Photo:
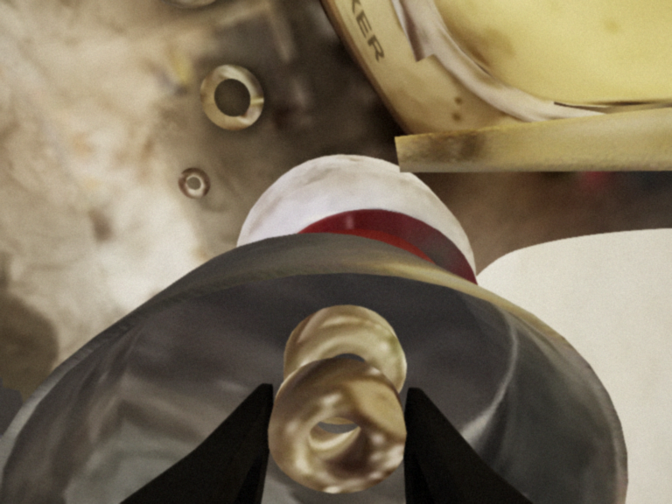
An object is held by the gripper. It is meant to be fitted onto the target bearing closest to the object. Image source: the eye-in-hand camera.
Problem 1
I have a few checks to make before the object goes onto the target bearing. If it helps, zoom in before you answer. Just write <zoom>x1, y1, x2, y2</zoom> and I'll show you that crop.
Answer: <zoom>210, 204, 510, 504</zoom>
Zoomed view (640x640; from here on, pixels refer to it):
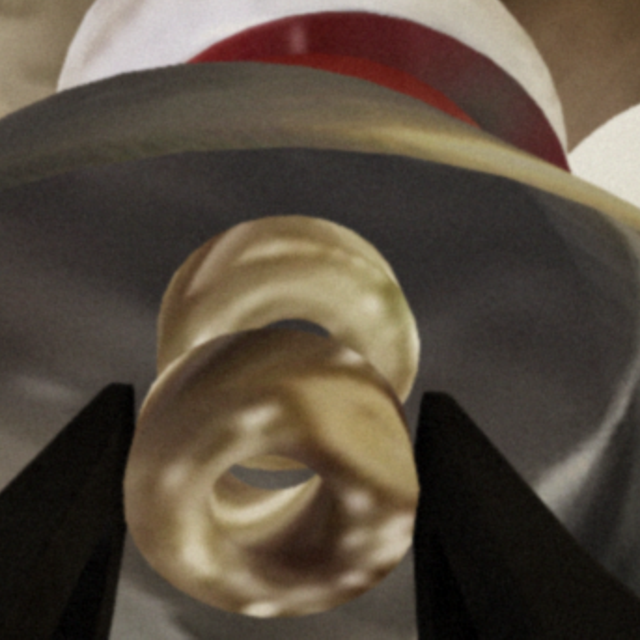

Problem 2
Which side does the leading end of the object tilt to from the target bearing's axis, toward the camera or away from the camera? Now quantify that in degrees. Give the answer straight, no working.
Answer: 1° away

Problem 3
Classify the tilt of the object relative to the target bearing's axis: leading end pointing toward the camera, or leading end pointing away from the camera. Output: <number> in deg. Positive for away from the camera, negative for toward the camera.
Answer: 1

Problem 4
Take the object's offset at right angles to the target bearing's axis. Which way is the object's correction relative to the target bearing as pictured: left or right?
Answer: Right

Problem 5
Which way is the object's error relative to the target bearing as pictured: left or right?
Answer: Left

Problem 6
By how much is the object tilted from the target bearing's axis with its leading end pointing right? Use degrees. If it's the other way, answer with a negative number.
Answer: 8

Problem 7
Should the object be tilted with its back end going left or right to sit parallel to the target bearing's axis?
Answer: right

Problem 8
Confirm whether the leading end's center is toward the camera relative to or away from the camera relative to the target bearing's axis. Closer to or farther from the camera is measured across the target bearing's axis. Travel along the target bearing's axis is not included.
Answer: toward

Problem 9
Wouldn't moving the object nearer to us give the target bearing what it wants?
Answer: No
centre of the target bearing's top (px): [289, 363]
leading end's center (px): [273, 445]
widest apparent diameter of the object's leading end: 273 px
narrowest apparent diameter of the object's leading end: 222 px
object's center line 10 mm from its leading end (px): [270, 505]
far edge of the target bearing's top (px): [308, 468]
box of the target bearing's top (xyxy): [157, 246, 417, 470]
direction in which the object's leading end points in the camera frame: [0.04, -0.34, 0.94]
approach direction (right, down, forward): [-0.10, -0.34, 0.93]
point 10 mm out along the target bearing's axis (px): [298, 406]
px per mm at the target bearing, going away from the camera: 5.5
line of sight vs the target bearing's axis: 36°
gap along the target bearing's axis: 24.5 mm
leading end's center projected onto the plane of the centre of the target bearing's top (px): [255, 332]
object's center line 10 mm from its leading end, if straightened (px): [282, 505]
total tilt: 8°
